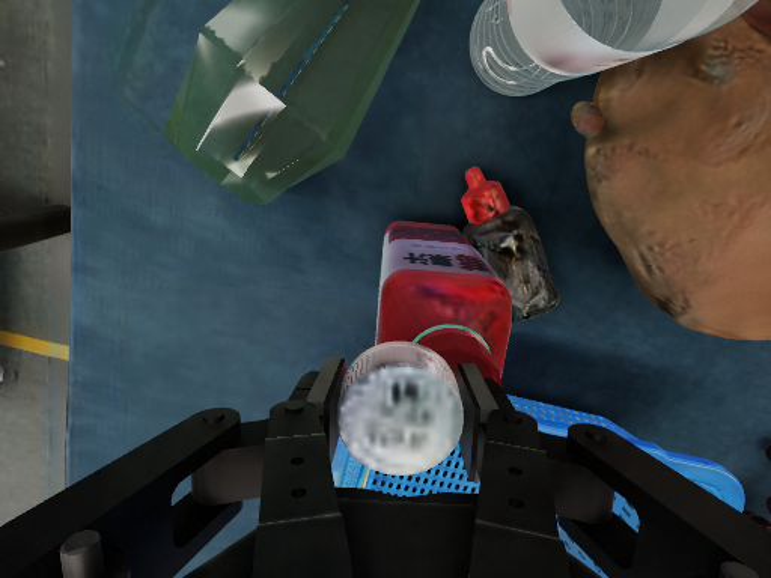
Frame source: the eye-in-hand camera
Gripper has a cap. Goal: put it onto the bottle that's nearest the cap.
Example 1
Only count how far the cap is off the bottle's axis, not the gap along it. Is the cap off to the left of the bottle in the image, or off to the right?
It's off to the left.
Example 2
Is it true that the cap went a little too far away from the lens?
No
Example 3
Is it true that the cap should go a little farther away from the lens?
Yes
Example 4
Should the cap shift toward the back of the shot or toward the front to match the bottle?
Toward the back
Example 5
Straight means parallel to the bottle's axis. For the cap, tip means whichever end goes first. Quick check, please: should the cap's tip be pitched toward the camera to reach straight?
Yes
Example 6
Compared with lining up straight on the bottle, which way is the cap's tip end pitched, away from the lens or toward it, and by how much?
Away from the lens, 4°
